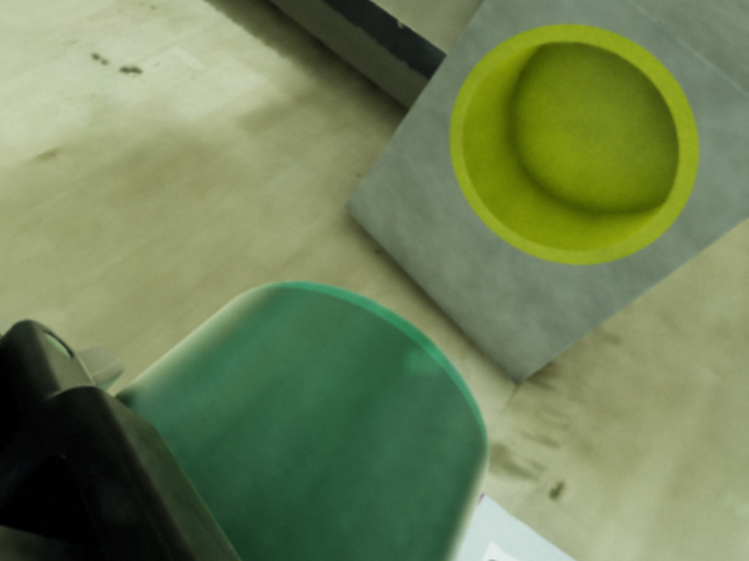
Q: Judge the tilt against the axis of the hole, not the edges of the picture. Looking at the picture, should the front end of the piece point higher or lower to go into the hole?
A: lower

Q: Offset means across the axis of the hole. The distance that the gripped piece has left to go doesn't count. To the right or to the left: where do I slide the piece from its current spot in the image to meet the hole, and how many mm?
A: To the left, 21.5 mm

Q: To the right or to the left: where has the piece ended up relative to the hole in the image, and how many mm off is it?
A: To the right, 21.5 mm

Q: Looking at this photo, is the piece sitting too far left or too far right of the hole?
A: It's sitting too far right.

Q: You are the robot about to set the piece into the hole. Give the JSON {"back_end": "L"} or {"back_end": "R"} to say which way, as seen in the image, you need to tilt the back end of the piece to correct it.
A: {"back_end": "L"}

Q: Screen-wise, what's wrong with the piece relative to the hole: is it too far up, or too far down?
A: It's too far down on the screen.

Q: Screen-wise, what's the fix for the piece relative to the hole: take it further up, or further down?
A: Take it further up on the screen.

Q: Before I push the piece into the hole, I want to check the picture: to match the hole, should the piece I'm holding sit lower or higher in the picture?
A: higher
